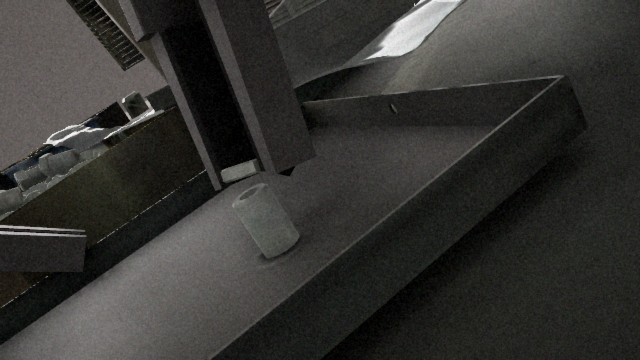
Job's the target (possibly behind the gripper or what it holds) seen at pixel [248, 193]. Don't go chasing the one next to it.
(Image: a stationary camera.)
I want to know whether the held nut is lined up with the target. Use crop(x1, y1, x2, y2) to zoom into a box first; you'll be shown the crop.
crop(190, 130, 300, 240)
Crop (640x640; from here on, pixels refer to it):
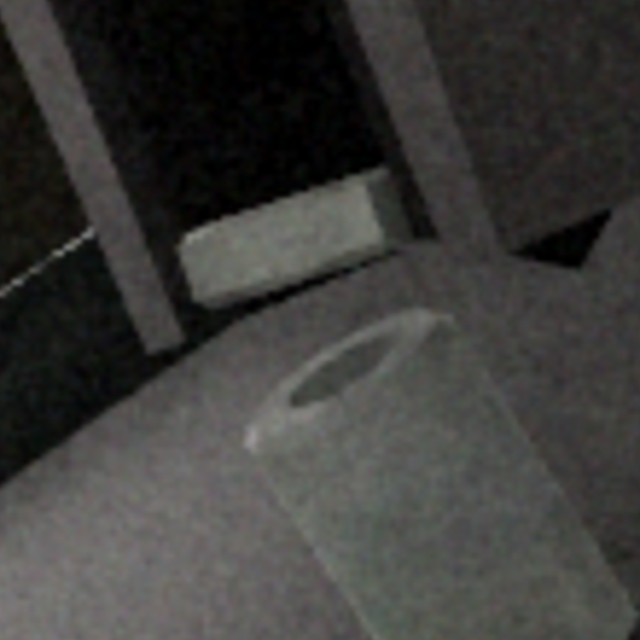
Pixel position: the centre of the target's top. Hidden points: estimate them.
(342, 370)
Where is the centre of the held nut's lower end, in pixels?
(384, 254)
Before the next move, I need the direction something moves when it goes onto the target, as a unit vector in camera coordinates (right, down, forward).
[0.48, 0.82, 0.30]
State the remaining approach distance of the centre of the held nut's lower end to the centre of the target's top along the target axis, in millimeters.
3.1 mm
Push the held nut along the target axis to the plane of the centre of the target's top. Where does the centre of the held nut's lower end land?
(419, 310)
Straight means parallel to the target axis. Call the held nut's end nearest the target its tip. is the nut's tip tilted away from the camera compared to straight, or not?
no
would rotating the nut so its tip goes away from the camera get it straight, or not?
yes
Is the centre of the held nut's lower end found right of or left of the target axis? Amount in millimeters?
4.4 mm right
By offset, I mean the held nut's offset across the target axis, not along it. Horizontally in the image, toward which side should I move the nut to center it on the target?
The left.
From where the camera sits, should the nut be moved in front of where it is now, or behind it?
in front
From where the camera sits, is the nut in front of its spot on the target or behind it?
behind
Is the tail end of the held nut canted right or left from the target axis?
right
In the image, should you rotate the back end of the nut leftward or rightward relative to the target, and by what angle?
Leftward, 14°
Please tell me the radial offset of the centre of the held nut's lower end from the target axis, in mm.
4.8
